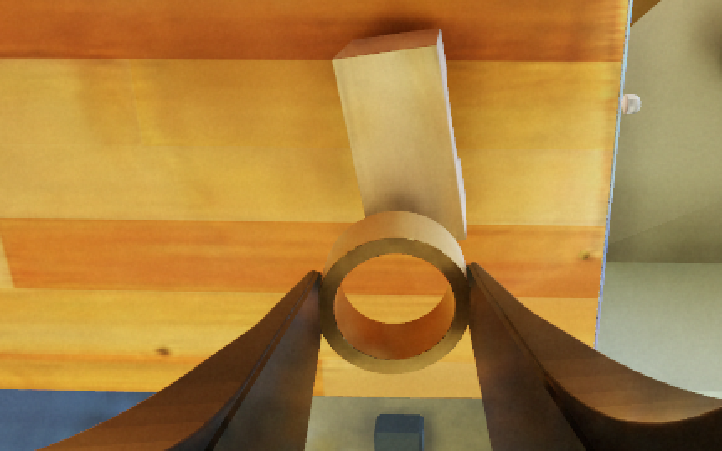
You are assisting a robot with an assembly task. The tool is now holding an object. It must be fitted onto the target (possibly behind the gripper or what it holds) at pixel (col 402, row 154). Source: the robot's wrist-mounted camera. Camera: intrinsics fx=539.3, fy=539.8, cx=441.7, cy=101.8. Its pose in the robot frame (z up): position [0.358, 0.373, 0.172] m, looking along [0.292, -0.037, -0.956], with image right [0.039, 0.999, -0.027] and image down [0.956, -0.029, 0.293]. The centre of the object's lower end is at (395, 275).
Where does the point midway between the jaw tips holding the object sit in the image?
(390, 276)
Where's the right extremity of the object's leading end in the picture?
(464, 286)
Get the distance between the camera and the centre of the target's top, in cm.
15.5 cm
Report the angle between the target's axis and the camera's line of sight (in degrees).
23 deg
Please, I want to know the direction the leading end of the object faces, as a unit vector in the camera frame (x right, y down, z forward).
[-0.07, -0.24, 0.97]
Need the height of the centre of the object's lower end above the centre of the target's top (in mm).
11.7 mm
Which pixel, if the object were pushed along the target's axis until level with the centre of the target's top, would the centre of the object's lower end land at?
(399, 252)
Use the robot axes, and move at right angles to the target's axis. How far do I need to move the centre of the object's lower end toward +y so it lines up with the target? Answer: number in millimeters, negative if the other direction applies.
2.7
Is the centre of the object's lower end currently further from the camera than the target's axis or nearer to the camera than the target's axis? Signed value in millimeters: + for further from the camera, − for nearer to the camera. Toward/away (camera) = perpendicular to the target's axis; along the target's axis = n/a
31.6
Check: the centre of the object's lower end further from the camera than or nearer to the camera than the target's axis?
further
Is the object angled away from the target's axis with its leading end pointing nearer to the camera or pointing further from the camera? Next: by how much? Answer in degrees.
further, 4 deg
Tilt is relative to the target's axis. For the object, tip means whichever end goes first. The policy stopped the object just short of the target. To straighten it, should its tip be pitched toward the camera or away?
Its tip should be pitched toward the camera.
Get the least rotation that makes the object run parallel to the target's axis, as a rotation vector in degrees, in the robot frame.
[6, 3, 0]
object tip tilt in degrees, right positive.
-5
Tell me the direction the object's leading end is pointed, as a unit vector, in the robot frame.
[0.05, -0.10, -0.99]
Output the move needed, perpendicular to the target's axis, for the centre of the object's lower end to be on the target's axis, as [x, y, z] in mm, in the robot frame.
[-31.9, 2.7, 0.0]
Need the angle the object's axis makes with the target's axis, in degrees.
6 deg
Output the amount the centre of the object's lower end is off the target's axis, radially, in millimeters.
32.0 mm
